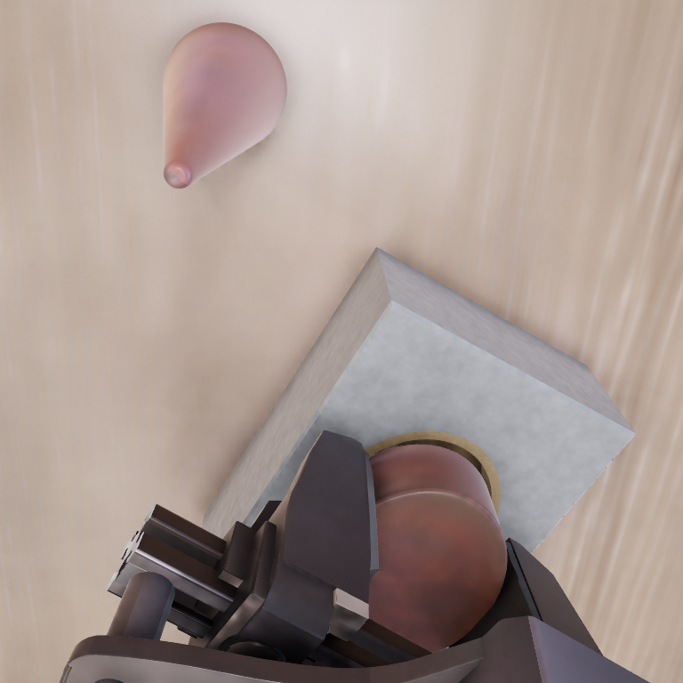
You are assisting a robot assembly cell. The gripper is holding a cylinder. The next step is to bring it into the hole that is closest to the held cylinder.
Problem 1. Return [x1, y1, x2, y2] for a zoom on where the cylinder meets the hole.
[230, 300, 560, 630]
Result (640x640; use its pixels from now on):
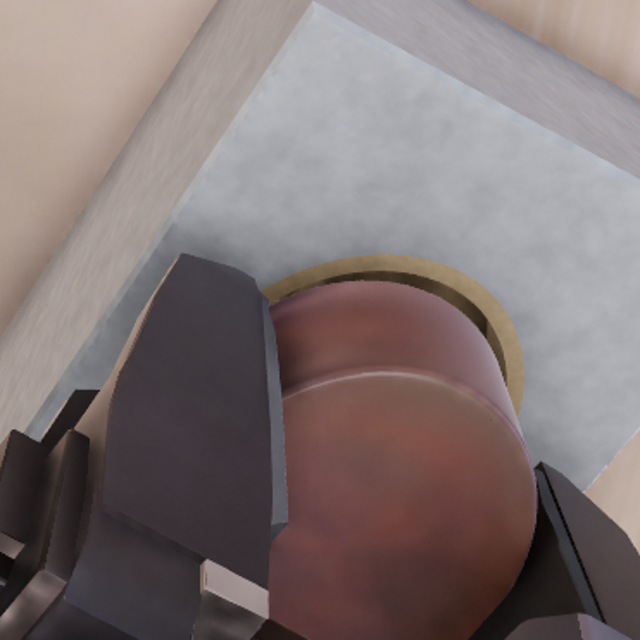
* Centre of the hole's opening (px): (341, 420)
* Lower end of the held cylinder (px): (332, 441)
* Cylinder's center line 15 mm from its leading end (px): (344, 530)
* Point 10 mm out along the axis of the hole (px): (353, 478)
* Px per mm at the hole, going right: 8.7
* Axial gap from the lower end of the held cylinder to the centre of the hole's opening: 0.0116 m
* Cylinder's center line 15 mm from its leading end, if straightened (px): (350, 540)
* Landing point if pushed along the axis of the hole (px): (319, 374)
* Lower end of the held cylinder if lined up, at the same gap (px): (355, 488)

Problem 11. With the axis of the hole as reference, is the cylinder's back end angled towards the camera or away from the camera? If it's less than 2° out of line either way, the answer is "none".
Towards

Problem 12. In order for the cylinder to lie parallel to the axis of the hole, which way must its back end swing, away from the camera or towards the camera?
Away

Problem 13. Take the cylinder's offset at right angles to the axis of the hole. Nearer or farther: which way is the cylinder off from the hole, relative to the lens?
Nearer

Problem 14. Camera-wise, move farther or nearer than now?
Farther
